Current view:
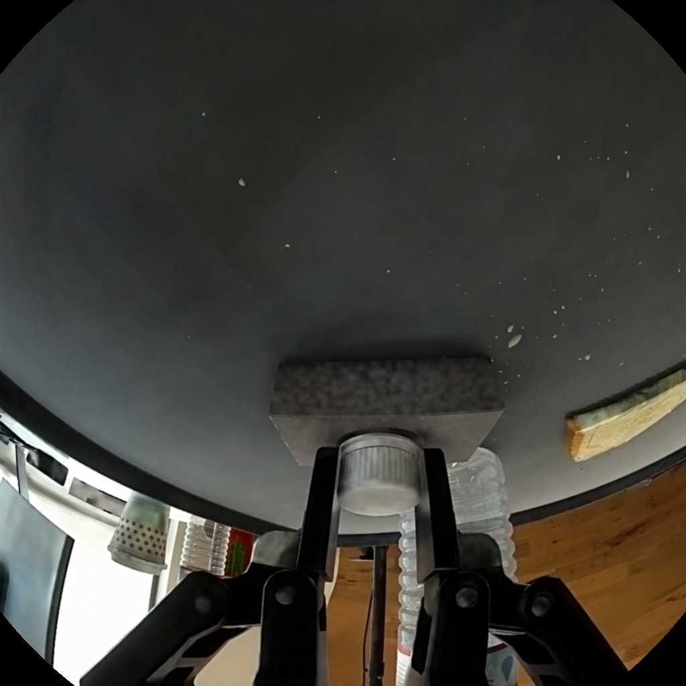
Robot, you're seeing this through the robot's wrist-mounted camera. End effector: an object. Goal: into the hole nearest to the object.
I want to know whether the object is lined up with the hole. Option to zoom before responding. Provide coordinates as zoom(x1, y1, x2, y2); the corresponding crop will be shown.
zoom(300, 380, 460, 540)
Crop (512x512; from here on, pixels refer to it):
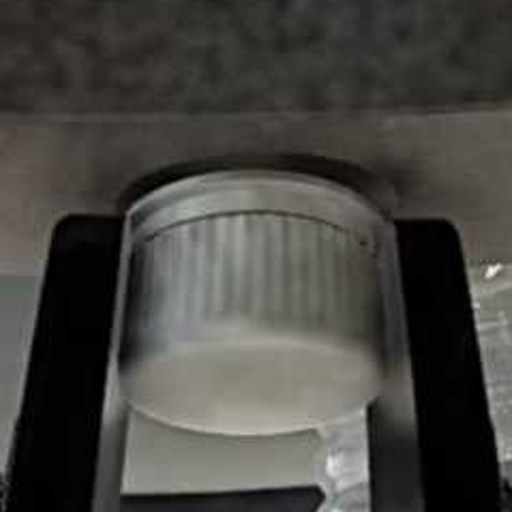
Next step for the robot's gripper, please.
Tilt the object's tail end 11° away from the viewer, pivoting on its leading end. Move the object 0.05 cm to the right and 0.06 cm toward the viewer. Then slide it straight in.
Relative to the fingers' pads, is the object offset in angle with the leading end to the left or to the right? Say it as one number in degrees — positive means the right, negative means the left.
0
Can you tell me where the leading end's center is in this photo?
(251, 243)
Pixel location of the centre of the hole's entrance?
(256, 214)
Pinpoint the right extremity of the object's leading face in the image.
(386, 239)
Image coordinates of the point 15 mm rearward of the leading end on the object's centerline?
(249, 378)
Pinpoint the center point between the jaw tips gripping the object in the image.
(251, 264)
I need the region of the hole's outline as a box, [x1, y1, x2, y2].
[114, 152, 397, 261]
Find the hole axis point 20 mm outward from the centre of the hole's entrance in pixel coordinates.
(257, 406)
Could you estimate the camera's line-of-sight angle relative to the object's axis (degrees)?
59°
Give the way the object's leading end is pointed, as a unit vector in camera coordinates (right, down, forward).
[0.08, -0.60, 0.80]
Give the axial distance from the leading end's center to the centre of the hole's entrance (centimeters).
0.30 cm
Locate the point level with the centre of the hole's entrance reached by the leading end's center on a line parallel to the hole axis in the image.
(250, 216)
